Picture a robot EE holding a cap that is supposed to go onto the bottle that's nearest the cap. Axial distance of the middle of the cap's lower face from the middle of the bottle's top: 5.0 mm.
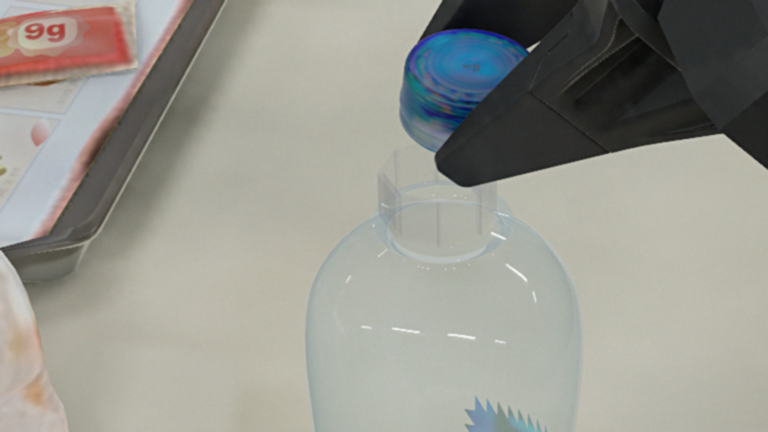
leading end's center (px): (467, 118)
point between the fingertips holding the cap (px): (437, 133)
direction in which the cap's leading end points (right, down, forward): [-0.06, 0.77, 0.64]
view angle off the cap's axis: 53°
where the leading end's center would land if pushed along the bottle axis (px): (467, 136)
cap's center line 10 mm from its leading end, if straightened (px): (467, 82)
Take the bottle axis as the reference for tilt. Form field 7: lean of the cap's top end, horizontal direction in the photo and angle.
Right, 5°
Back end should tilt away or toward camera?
away
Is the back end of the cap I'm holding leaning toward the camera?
Yes.
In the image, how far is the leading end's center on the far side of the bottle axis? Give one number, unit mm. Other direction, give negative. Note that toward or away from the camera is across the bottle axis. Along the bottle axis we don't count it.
14.9
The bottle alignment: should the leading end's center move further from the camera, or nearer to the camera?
nearer
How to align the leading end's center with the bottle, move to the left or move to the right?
left
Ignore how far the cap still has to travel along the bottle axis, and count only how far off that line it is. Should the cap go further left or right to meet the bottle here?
left
